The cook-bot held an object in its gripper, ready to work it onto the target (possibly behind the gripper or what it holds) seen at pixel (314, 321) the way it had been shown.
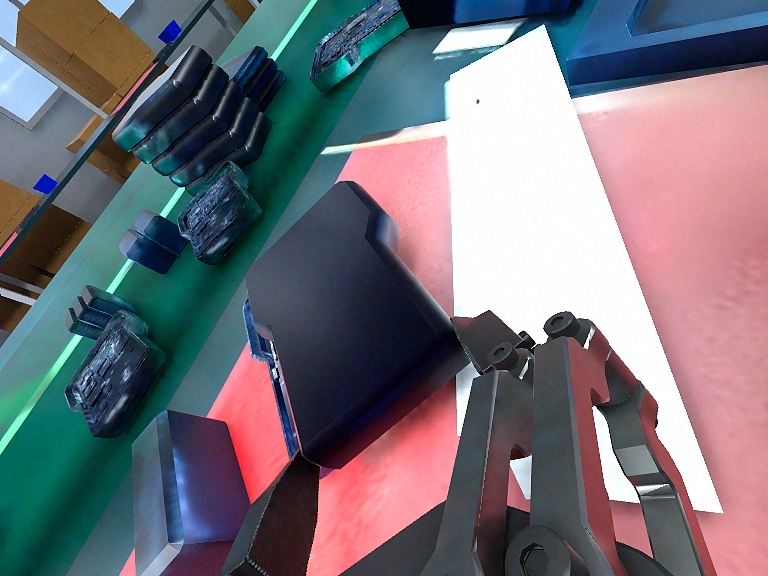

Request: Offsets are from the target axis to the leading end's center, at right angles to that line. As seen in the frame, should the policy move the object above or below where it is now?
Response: Below

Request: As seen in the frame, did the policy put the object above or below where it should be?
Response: Above

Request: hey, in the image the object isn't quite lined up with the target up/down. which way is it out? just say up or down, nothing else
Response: up

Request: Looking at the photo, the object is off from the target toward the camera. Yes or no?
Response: Yes
